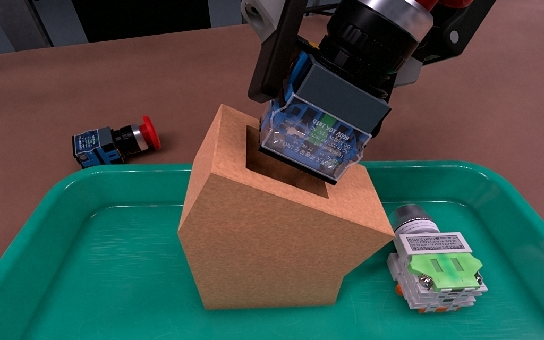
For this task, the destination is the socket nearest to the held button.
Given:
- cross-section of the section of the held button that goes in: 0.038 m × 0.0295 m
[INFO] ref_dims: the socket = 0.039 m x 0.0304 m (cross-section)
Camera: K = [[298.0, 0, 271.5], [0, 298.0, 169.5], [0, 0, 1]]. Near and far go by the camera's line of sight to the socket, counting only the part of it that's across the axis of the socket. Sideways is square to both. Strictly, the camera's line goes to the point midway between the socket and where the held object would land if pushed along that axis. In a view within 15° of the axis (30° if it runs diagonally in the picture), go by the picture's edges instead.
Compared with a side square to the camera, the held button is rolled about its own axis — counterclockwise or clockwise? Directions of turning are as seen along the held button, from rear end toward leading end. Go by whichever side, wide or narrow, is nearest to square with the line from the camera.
Counterclockwise
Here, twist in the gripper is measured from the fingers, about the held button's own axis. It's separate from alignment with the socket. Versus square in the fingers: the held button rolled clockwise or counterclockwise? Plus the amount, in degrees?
Clockwise, 7°
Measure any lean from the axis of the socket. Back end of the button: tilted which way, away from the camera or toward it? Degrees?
Away from the camera, 6°
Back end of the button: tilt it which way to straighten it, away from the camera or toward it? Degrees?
Toward the camera, 6°
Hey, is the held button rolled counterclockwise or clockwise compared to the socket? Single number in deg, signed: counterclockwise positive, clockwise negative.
-6
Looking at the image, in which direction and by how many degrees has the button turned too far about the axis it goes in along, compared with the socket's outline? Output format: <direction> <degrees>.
clockwise 6
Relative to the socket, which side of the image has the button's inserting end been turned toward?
Right
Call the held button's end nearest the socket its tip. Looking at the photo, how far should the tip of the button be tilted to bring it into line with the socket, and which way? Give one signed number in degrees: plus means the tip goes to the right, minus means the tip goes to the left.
-3°
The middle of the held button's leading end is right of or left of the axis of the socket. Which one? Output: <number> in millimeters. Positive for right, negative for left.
0.3
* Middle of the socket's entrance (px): (286, 160)
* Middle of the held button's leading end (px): (294, 151)
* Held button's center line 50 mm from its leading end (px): (368, 39)
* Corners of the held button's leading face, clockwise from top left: (259, 119), (323, 151), (334, 186), (257, 150)
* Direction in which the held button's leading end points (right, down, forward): [-0.47, 0.74, 0.47]
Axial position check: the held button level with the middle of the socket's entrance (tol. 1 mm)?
No
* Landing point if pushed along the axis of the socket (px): (287, 161)
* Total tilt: 6°
